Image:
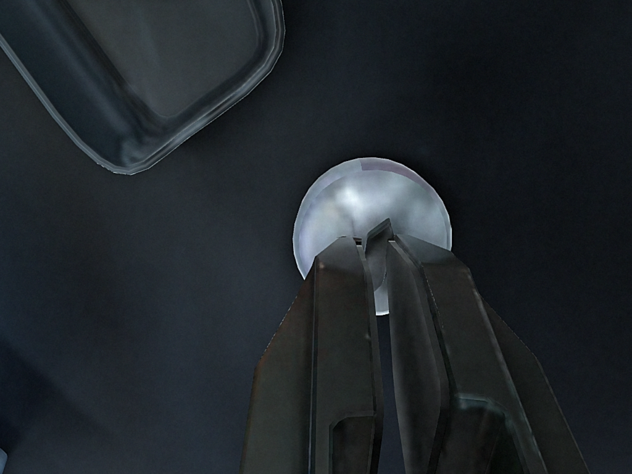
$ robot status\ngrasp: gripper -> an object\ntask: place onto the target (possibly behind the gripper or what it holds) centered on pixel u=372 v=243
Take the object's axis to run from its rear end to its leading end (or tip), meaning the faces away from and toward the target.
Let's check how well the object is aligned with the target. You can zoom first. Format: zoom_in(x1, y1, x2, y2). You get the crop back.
zoom_in(200, 90, 510, 400)
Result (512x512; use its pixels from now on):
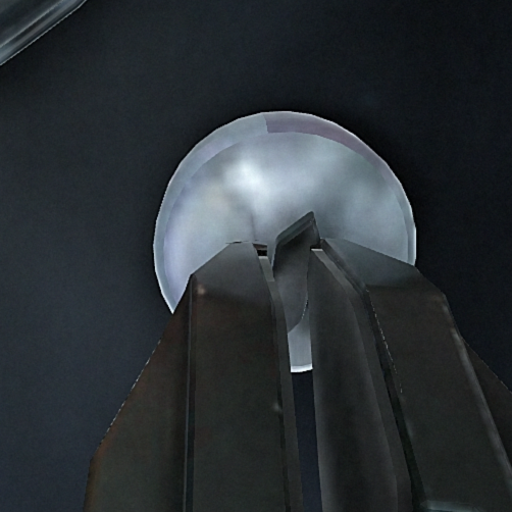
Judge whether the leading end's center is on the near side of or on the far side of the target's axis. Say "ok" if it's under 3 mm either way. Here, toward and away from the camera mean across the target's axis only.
ok
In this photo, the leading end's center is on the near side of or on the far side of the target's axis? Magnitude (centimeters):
0.06 cm to the far side
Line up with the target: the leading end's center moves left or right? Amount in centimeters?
0.01 cm left
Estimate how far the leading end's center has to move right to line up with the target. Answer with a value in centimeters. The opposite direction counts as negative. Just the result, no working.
-0.01
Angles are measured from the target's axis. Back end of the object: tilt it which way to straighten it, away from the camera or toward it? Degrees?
Toward the camera, 16°
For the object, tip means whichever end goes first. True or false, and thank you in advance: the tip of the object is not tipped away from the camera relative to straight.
True
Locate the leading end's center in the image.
[291, 273]
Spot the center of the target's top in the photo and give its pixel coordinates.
[285, 253]
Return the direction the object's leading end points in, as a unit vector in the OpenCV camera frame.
[0.02, -0.52, 0.85]
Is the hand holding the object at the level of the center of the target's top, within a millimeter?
no
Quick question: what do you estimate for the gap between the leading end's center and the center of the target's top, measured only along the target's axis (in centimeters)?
0.78
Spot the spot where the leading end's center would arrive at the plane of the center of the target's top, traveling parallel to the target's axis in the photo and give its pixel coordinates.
[286, 257]
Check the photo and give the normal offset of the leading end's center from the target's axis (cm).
0.06
